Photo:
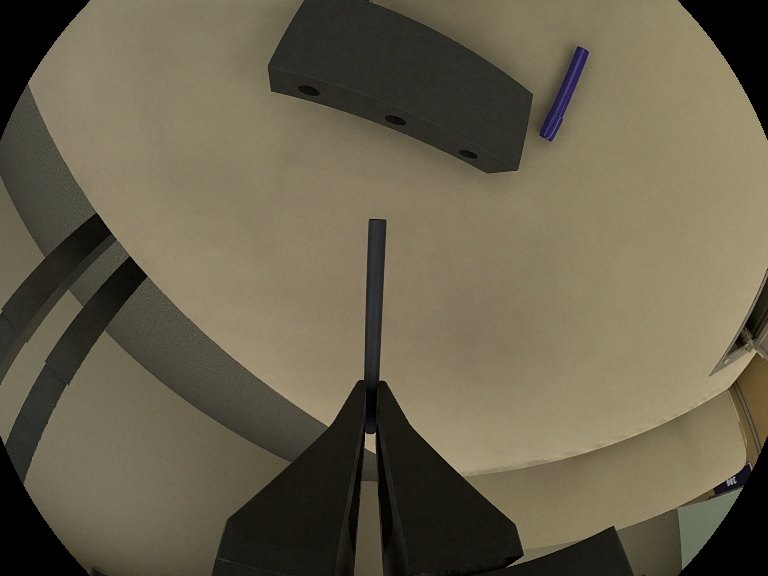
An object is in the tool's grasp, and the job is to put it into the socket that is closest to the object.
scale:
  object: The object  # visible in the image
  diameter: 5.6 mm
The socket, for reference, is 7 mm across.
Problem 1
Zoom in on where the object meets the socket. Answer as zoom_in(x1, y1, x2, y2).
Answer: zoom_in(220, 30, 480, 290)
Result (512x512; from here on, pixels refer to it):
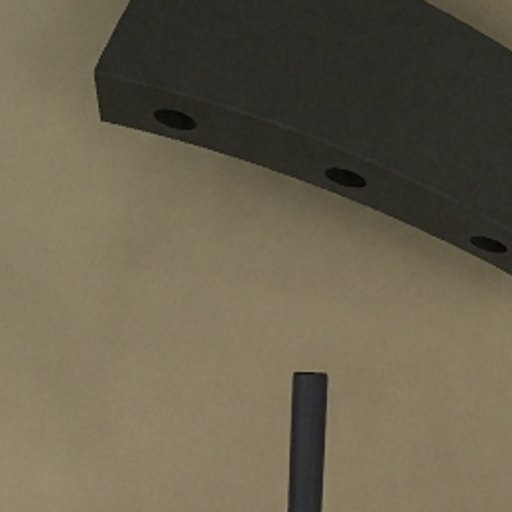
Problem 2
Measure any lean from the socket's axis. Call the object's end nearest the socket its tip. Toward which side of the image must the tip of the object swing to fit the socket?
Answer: Right
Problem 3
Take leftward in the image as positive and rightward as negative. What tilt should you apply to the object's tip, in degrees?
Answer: -14°
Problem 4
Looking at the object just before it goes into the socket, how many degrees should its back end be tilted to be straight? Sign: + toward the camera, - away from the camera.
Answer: +4°
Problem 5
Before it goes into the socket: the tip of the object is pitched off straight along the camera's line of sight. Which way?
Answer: Toward the lens
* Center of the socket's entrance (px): [345, 178]
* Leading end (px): [310, 372]
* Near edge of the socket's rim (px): [347, 170]
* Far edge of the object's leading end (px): [309, 372]
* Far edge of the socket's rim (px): [343, 185]
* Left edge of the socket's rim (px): [324, 172]
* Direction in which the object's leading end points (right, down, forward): [0.05, -0.96, -0.26]
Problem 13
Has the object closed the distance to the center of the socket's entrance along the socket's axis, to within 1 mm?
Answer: No
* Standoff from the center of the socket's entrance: 32.6 mm
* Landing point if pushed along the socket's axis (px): [368, 185]
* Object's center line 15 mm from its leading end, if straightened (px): [283, 464]
